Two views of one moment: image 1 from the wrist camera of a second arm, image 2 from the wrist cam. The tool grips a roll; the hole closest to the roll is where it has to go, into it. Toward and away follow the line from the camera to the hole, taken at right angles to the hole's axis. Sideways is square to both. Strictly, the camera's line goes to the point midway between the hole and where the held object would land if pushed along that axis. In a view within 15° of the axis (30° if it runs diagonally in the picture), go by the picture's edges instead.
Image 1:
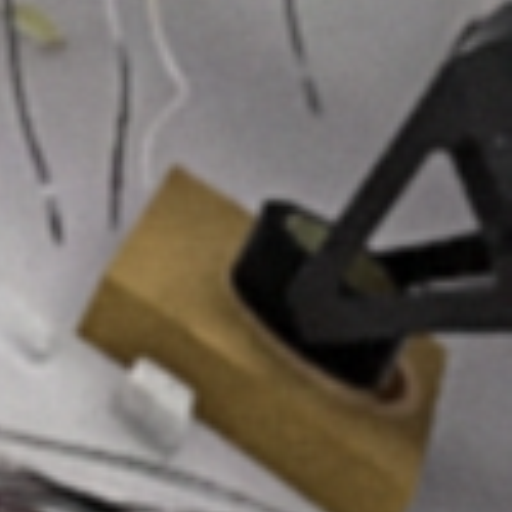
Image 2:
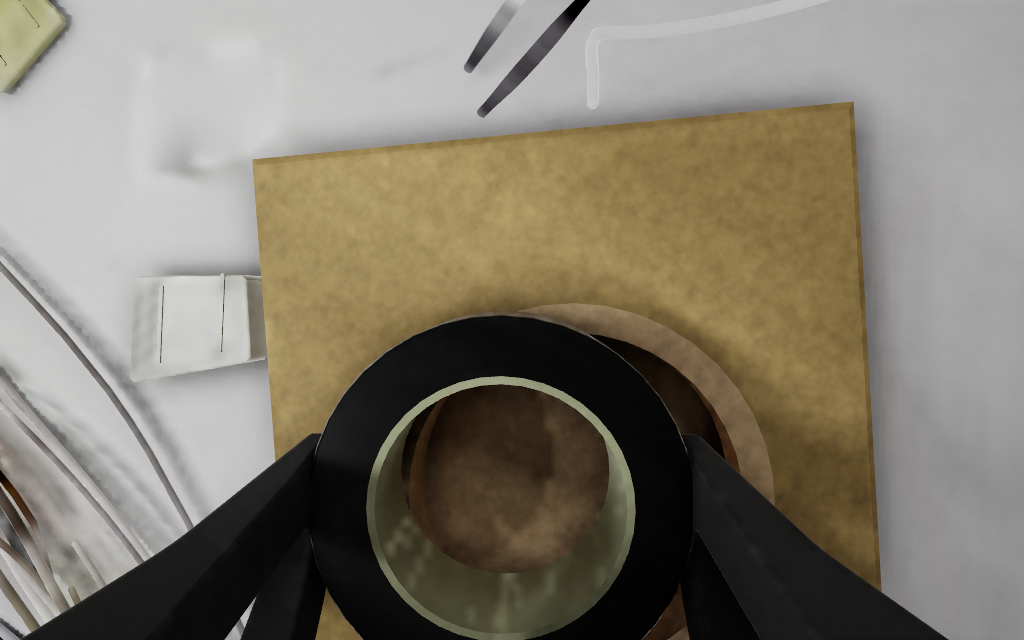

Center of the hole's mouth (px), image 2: (571, 499)
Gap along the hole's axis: 2 mm
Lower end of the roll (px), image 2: (505, 470)
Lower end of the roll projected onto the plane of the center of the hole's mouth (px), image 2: (506, 467)
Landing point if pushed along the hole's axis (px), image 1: (303, 335)
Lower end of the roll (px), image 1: (307, 328)
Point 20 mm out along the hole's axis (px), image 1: (358, 268)
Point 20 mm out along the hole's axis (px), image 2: (570, 539)
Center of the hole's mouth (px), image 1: (325, 333)
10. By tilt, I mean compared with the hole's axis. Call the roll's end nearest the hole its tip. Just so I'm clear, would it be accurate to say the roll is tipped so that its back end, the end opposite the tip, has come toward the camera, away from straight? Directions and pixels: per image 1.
No
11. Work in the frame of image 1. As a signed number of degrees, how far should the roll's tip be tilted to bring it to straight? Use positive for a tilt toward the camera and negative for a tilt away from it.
-5°
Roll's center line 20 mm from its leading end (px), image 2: (500, 508)
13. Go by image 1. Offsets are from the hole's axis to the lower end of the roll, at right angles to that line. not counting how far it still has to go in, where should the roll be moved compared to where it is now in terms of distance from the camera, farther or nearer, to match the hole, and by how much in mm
farther, 12 mm
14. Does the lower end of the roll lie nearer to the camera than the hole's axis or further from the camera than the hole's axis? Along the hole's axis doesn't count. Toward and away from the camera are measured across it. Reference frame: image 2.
Nearer
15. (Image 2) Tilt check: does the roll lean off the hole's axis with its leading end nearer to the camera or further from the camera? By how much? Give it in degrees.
0°
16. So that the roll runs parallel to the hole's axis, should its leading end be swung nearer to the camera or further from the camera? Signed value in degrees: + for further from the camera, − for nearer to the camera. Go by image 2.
0
